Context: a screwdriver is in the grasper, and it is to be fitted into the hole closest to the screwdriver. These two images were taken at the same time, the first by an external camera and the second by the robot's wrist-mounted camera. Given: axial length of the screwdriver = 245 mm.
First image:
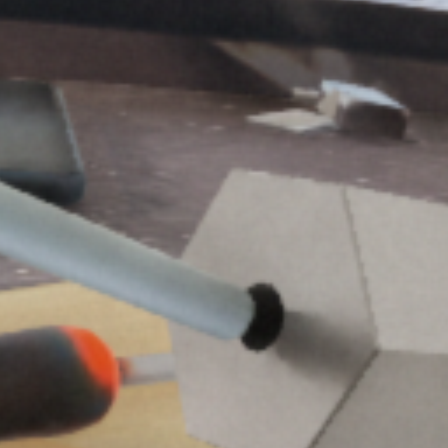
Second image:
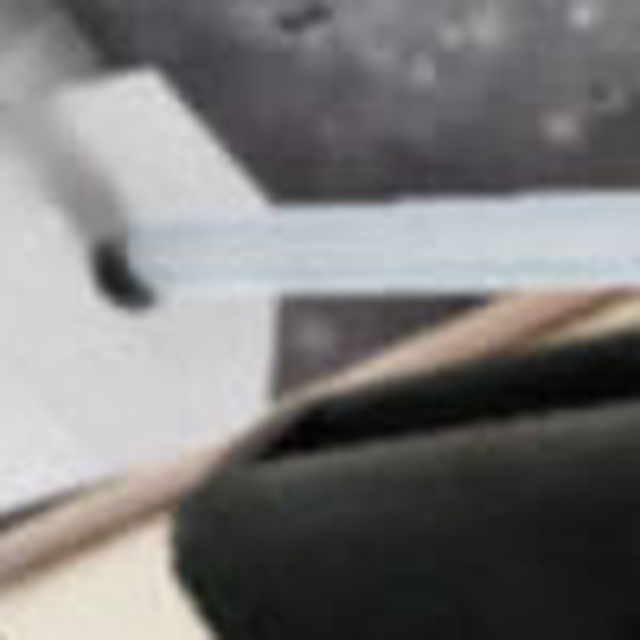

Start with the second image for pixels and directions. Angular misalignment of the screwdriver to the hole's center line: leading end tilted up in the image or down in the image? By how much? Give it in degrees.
9 degrees up

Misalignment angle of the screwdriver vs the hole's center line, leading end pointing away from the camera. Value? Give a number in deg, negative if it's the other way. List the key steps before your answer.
Leading end at [152, 255]
50 mm back along its center line: [478, 241]
If it were straight, that would be at [528, 117]
The difference has a component of 76.8 px towards the camera
At about 8.48 px/mm, that's 76.8 / 8.48 = 9.1 mm
Its back end leans asin(9.1 / 50) = 10° that way, so its leading end points away from the camera
=> 10

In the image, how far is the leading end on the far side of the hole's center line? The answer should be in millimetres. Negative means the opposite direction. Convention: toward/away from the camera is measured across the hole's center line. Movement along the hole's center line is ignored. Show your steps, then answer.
The second image: leading end at [152, 255], hole at [129, 266]
The first image: leading end at [239, 317], hole at [259, 316]
Let g be the gap along the axis, d the offset away from the second image's camera, and s the offset downward in the second image
s ≈ -0.3 mm
In the second image it looks 2.3 mm out along the axis: 0.65 g + 0.76 d = 2.3
In the first image it looks 0.3 mm across the axis (down is positive): 0.83 d - 0.56 s = 0.3
Solving: g = 3.4 mm, d = 0.2 mm
=> 0.2
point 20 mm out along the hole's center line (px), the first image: [130, 305]
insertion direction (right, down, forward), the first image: [0.73, 0.07, 0.68]
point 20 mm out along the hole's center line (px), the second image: [269, 215]
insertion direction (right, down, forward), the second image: [-0.75, 0.27, 0.61]
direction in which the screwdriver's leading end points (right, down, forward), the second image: [-0.68, 0.07, 0.73]
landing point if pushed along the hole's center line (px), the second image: [130, 263]
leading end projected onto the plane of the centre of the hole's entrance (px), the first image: [259, 319]

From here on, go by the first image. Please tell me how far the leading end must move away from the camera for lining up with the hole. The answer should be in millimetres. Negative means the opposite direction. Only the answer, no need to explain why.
0.1
